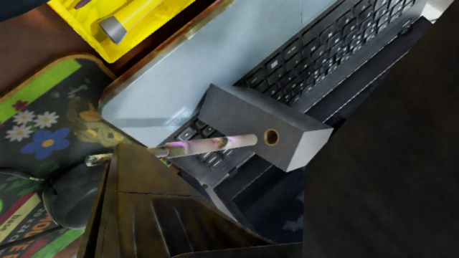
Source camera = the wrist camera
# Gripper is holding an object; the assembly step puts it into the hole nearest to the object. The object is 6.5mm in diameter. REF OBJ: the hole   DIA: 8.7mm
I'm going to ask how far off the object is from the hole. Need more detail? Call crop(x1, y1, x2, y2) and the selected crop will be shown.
crop(220, 90, 320, 190)
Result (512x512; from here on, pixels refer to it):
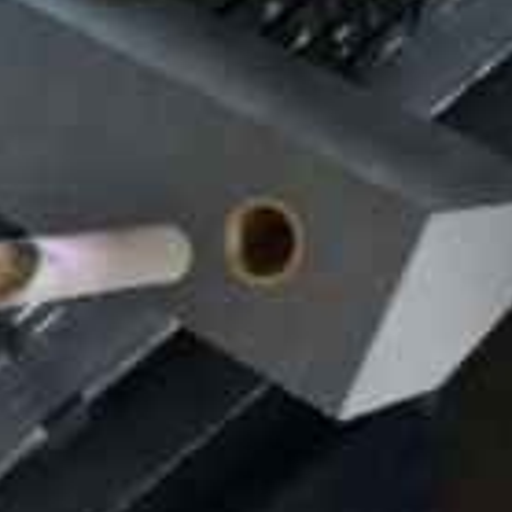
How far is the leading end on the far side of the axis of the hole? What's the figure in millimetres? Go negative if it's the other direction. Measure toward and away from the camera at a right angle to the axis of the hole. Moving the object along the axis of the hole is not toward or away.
6
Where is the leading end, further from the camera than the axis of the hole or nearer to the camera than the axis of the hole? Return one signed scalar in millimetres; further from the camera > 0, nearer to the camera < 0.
6
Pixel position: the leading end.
(170, 252)
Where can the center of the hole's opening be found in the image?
(262, 241)
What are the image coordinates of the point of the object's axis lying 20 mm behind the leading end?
(77, 264)
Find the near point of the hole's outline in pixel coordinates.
(294, 236)
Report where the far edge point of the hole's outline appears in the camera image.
(230, 245)
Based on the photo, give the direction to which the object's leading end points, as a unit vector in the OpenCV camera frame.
[0.55, -0.04, 0.83]
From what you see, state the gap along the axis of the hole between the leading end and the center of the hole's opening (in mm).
12 mm
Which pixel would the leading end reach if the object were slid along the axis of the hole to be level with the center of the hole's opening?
(220, 245)
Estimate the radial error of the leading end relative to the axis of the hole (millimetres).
6 mm
